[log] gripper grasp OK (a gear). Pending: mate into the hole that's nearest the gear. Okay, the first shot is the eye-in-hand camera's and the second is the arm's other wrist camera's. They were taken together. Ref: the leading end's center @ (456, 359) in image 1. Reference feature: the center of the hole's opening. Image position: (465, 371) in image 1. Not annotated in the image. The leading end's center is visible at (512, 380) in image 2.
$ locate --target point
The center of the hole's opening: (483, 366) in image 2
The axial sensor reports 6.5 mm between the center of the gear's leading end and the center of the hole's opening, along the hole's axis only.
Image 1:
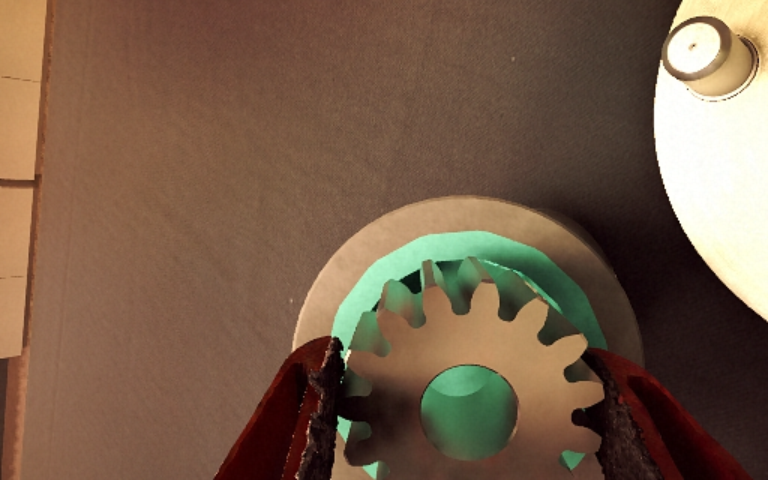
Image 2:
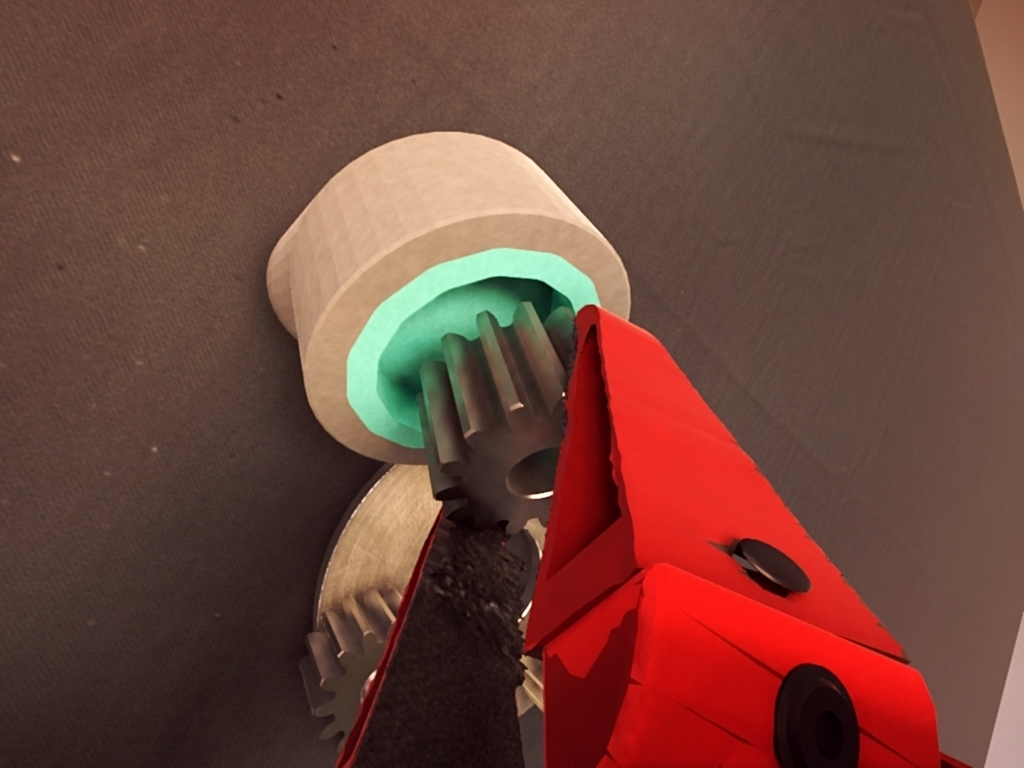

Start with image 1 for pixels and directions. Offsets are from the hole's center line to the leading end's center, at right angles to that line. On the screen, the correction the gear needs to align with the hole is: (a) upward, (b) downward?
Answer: (b) downward

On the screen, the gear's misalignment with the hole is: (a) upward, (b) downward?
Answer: (a) upward

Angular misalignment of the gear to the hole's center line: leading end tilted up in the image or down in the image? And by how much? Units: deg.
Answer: Up, 8°

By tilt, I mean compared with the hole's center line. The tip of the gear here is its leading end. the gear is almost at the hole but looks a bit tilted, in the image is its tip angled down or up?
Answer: its tip is angled up.
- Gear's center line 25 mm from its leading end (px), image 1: (469, 412)
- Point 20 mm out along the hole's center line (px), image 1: (475, 396)
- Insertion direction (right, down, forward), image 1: [0.06, 0.02, 1.00]
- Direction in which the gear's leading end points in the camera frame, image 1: [0.05, -0.11, 0.99]
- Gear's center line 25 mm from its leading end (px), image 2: (546, 472)
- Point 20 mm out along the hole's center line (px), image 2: (516, 433)
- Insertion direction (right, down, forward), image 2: [-0.36, -0.71, 0.61]
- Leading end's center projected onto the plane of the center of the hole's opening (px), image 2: (502, 360)
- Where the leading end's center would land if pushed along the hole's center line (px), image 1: (454, 353)

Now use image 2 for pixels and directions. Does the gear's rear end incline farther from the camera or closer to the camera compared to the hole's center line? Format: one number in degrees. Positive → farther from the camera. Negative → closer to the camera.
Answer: -6

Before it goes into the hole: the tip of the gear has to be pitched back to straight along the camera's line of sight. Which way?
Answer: Toward the lens
